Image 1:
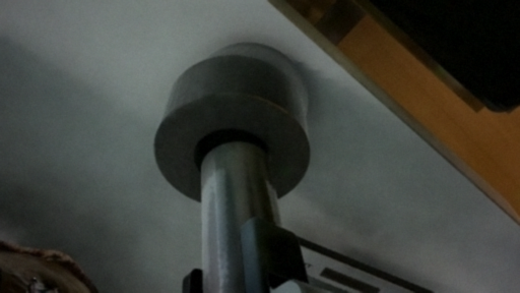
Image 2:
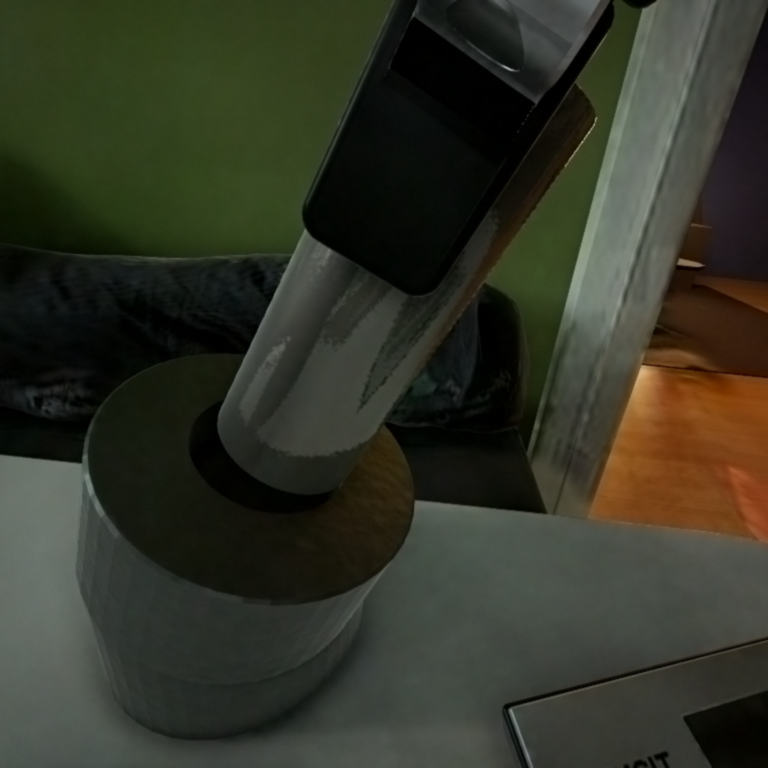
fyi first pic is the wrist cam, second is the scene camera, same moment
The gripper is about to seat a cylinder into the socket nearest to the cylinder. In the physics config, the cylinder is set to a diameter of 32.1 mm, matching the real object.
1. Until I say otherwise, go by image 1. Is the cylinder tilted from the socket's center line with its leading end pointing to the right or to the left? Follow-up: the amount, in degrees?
Left, 7°
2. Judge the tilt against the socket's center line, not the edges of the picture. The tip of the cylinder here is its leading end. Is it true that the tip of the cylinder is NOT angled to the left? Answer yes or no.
no
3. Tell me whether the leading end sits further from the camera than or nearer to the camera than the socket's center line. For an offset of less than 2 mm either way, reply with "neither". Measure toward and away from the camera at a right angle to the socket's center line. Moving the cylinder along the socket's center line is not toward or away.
neither
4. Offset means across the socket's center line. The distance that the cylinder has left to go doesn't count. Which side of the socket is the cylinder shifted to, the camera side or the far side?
The far side, 1 mm.
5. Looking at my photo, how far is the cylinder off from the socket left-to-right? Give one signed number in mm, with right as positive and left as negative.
+2 mm
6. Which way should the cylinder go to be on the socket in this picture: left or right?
left
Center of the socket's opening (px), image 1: (232, 159)
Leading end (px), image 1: (235, 167)
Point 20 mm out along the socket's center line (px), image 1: (229, 190)
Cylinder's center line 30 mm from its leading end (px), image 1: (241, 217)
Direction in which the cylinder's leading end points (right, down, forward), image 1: [-0.12, -0.66, 0.74]
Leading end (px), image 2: (287, 439)
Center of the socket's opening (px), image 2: (272, 447)
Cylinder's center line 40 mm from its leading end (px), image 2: (372, 293)
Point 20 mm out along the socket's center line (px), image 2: (298, 382)
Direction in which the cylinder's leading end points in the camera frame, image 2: [-0.50, 0.75, 0.44]
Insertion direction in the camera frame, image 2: [-0.40, 0.76, 0.51]
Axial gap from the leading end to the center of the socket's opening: 4 mm
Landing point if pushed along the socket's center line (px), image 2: (282, 451)
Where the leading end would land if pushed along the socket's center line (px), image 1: (236, 161)
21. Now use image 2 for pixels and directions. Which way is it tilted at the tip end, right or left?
left
